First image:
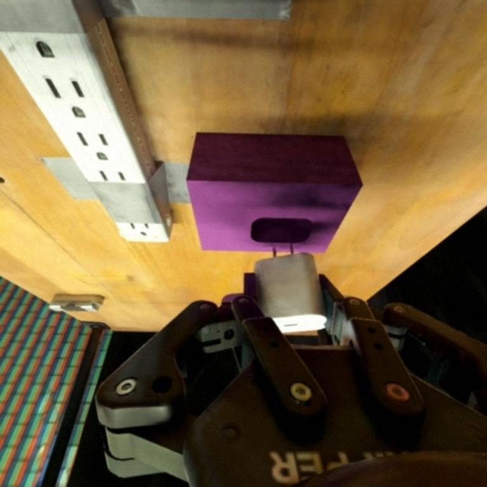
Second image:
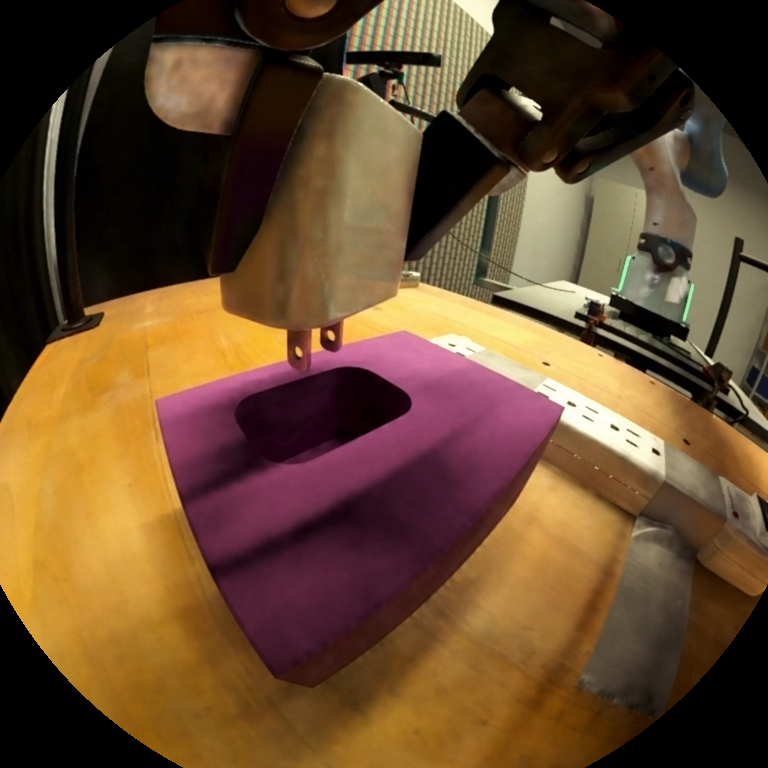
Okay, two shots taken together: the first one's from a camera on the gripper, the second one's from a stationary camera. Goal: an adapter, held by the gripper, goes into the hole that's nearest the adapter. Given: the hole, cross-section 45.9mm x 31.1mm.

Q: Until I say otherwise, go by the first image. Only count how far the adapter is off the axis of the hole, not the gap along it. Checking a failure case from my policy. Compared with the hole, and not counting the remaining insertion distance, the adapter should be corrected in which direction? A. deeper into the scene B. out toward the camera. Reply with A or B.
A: B
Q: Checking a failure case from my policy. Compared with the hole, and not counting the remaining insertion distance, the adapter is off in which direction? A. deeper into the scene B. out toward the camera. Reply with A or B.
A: A
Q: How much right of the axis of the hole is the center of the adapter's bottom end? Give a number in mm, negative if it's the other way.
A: 0
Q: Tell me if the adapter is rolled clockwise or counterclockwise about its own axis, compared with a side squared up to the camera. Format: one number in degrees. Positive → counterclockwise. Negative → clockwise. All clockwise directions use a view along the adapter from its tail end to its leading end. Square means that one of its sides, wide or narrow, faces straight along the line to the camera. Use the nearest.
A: +8
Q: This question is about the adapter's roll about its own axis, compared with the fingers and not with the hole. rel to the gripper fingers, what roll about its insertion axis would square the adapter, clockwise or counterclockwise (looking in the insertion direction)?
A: clockwise
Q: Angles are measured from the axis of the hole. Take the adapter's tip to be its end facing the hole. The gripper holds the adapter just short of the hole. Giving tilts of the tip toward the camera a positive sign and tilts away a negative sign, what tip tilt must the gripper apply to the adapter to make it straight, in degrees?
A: +2°
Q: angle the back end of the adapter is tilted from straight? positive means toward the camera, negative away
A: +2°
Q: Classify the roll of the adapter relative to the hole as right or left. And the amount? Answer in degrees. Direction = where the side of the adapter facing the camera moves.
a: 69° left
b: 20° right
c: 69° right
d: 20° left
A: d
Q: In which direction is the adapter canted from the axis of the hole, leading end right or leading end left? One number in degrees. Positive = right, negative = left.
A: 0
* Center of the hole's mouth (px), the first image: [281, 231]
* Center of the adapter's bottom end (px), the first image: [282, 247]
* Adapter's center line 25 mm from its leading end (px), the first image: [285, 277]
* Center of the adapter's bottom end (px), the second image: [315, 359]
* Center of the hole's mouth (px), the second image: [325, 404]
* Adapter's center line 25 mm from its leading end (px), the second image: [320, 257]
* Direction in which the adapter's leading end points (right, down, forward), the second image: [-0.13, 0.85, 0.52]
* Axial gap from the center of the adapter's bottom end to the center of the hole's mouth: 12 mm
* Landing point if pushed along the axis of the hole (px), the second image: [316, 399]
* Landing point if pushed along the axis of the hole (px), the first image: [281, 233]
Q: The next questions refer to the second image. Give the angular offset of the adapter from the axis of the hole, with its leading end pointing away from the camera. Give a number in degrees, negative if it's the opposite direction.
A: +2
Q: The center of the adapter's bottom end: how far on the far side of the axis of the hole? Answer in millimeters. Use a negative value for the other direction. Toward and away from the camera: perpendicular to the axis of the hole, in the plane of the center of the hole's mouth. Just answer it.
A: +2
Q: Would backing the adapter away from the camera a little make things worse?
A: Yes
